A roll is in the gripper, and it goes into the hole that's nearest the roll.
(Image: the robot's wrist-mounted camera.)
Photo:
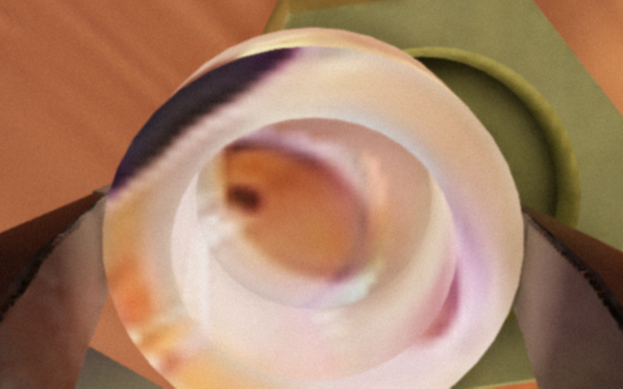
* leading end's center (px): (313, 202)
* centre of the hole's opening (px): (432, 195)
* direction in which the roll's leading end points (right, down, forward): [-0.01, -0.28, 0.96]
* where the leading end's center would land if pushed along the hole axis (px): (313, 195)
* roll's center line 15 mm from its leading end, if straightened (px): (313, 209)

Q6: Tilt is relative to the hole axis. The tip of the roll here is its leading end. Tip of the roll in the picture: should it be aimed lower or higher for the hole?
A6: lower
